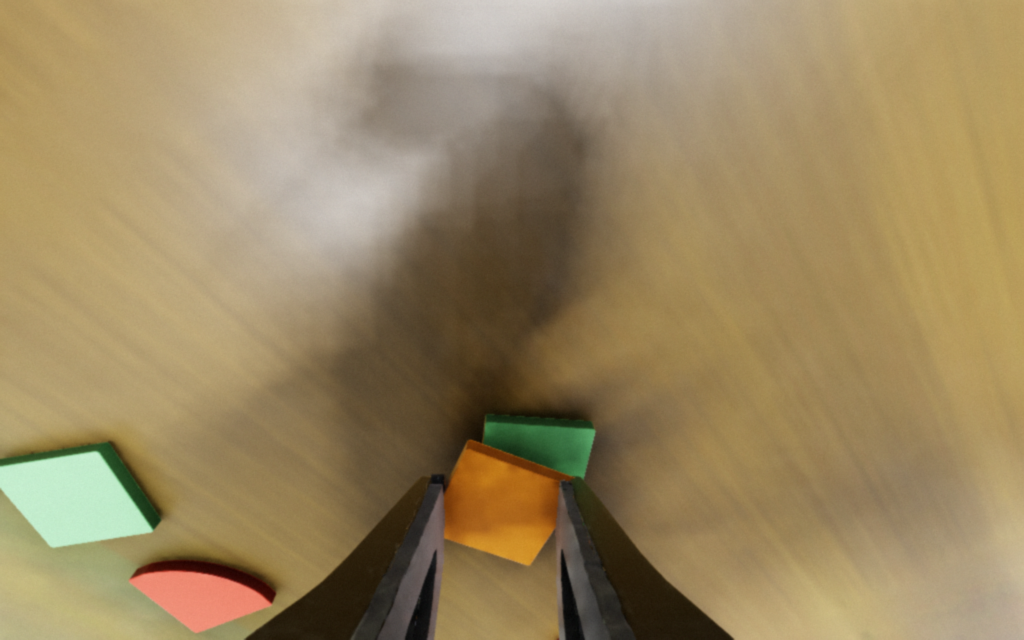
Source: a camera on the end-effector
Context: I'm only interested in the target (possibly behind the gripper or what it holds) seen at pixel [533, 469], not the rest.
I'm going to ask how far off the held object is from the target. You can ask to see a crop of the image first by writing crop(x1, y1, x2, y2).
crop(320, 280, 680, 640)
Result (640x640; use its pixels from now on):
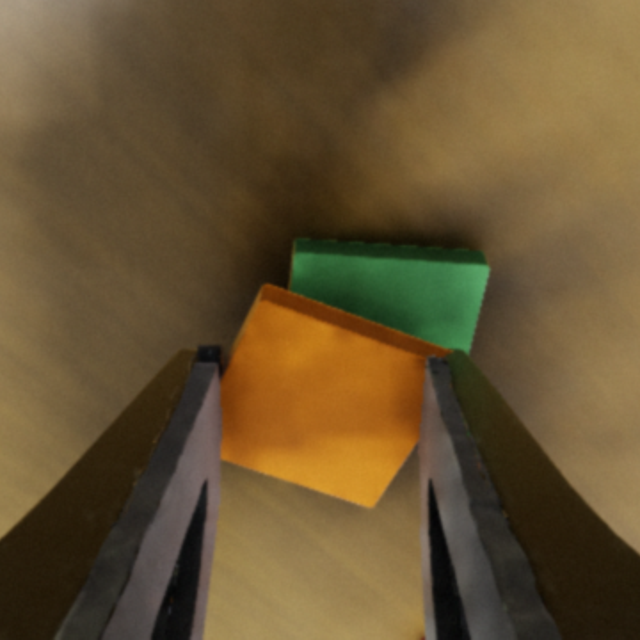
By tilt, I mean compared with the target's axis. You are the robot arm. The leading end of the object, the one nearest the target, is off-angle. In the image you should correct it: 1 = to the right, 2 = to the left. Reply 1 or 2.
2
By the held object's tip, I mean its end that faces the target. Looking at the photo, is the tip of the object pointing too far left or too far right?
It's pointing too far right.
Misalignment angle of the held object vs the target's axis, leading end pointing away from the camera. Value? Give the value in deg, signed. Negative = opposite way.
1
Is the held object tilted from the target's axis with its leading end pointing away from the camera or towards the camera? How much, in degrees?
away, 1 deg
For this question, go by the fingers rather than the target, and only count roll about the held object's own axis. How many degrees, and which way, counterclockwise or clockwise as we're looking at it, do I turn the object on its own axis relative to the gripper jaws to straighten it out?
22 degrees counterclockwise
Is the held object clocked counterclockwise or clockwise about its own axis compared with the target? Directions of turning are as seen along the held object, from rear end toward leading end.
clockwise
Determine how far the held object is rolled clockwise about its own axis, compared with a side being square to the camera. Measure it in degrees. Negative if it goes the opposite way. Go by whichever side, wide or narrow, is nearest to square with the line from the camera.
21
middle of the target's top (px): (379, 336)
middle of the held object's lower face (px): (321, 390)
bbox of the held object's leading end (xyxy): [191, 281, 460, 486]
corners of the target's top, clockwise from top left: (293, 253), (492, 266), (455, 410), (275, 402)
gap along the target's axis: 0.8 cm
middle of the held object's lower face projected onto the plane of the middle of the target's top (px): (319, 342)
